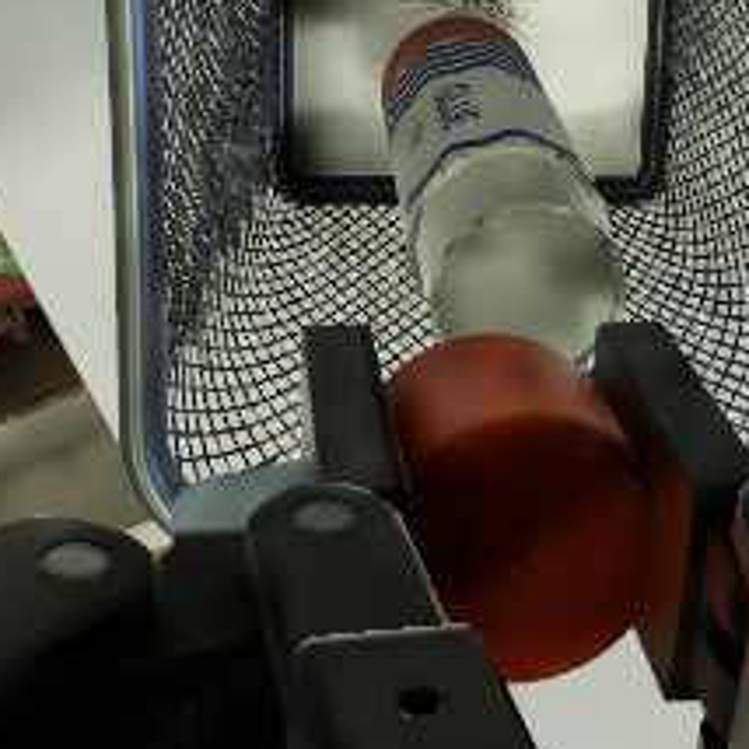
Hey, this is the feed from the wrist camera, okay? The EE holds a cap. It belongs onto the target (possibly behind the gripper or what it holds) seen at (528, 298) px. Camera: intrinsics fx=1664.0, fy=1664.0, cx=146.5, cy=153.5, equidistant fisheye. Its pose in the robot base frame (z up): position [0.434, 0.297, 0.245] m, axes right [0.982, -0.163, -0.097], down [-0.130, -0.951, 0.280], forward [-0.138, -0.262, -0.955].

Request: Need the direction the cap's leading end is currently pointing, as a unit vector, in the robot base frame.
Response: [-0.08, -0.08, -0.99]

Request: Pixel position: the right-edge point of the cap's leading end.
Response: [608, 419]

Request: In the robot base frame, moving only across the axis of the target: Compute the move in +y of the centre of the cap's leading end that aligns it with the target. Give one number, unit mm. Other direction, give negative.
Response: 5.2

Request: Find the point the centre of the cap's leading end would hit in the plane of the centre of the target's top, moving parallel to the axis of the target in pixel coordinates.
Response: [460, 348]

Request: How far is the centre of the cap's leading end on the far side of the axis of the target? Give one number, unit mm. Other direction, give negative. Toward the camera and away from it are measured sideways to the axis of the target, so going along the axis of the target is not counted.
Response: 3.9

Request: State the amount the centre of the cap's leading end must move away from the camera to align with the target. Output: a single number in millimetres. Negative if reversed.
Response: -3.9

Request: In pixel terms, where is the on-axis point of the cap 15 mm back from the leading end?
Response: [507, 517]

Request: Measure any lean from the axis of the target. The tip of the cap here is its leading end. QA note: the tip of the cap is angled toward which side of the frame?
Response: Left

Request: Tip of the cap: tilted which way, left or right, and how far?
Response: 5° to the left

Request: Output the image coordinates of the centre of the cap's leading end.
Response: [482, 458]

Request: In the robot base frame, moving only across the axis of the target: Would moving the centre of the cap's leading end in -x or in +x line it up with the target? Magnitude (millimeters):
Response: 8.5 mm +x

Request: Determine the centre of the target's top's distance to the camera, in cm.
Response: 19.6 cm

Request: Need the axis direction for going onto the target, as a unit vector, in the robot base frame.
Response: [0.00, 0.00, -1.00]

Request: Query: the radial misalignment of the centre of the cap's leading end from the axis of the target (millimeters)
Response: 10.0
